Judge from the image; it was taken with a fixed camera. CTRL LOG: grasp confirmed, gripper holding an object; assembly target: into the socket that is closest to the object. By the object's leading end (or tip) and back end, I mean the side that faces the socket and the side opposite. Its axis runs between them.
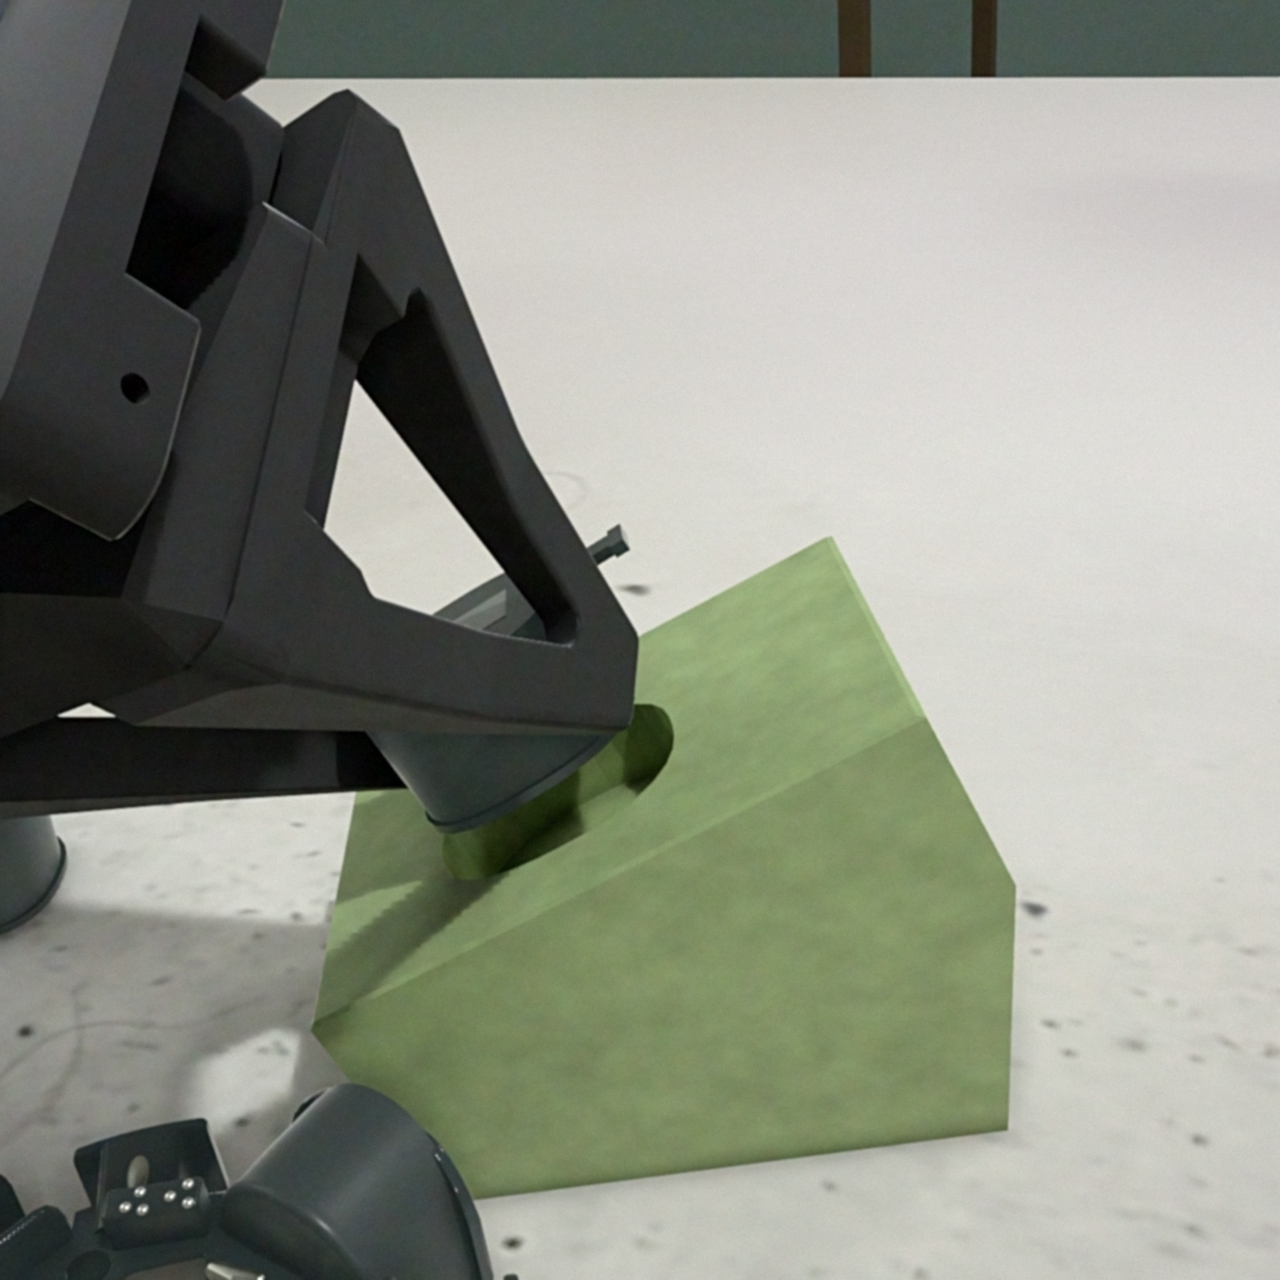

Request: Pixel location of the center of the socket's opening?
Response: [556, 787]

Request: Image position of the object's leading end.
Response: [532, 752]

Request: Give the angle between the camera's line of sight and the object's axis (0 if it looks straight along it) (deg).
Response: 68 deg

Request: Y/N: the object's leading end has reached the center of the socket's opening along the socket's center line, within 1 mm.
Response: no

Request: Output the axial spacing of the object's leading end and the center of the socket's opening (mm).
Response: 6.6 mm

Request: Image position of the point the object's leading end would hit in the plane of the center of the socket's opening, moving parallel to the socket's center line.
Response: [556, 788]

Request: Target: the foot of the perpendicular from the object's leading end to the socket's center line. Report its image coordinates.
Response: [532, 751]

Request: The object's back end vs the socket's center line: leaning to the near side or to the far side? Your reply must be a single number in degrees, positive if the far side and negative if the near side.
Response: 2

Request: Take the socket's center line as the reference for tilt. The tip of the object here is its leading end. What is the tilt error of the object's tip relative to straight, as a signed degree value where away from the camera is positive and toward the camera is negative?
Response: -2°
